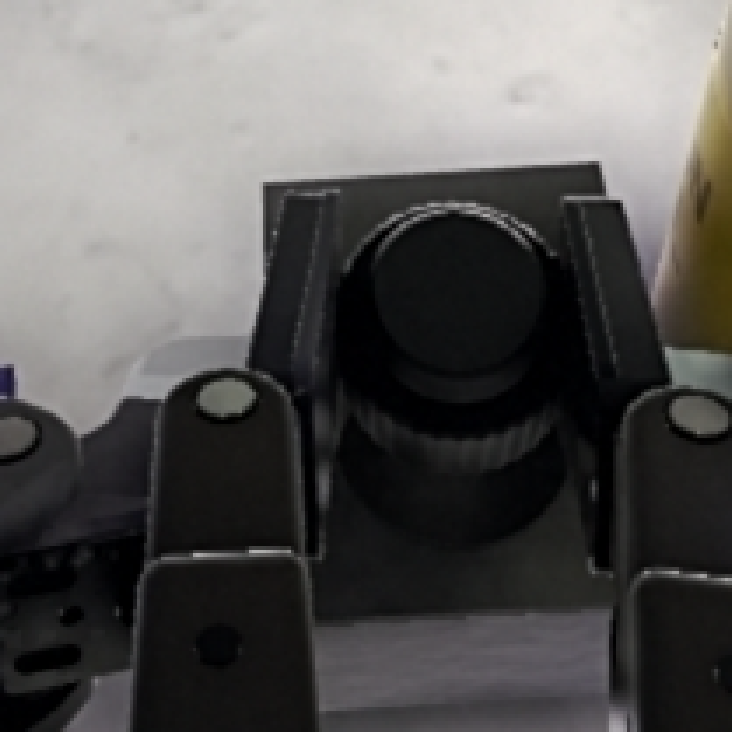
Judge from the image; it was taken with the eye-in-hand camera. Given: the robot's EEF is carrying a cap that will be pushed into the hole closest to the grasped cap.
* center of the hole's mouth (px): (452, 422)
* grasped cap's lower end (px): (453, 355)
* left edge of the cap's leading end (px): (337, 345)
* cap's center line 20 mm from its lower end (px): (456, 290)
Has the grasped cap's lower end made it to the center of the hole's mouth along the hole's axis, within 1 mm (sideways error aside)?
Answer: no
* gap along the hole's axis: 12.9 mm
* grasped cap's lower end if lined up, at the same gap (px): (454, 372)
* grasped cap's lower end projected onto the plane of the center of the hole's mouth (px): (450, 406)
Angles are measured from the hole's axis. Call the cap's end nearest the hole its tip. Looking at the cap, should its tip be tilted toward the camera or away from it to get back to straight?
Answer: toward
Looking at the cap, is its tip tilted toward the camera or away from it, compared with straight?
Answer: away
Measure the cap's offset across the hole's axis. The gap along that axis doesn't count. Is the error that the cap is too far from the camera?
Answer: Yes
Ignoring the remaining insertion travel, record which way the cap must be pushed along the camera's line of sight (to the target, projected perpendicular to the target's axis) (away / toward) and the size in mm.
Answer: Toward, 2.0 mm
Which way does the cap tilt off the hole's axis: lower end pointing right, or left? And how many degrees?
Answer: 0°
